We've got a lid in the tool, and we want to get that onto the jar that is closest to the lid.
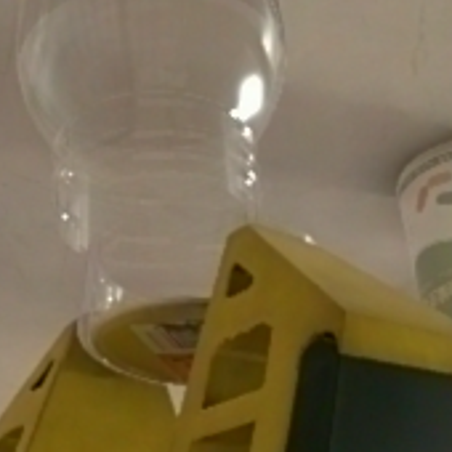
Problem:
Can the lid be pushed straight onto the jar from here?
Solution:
No. Swing the lid's back end 7 degrees right and 2 degrees away from the camera, pivoting on its leading end. Move the lid 0.0077 m left and 0.0032 m toward the camera. Then push it straight on.
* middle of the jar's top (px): (156, 225)
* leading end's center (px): (206, 265)
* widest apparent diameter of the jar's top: 205 px
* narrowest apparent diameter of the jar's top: 97 px
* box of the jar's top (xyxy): [54, 171, 258, 269]
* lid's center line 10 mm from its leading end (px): (202, 320)
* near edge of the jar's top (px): (151, 171)
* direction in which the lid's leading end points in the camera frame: [0.03, -0.80, 0.59]
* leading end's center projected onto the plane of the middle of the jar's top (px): (204, 232)
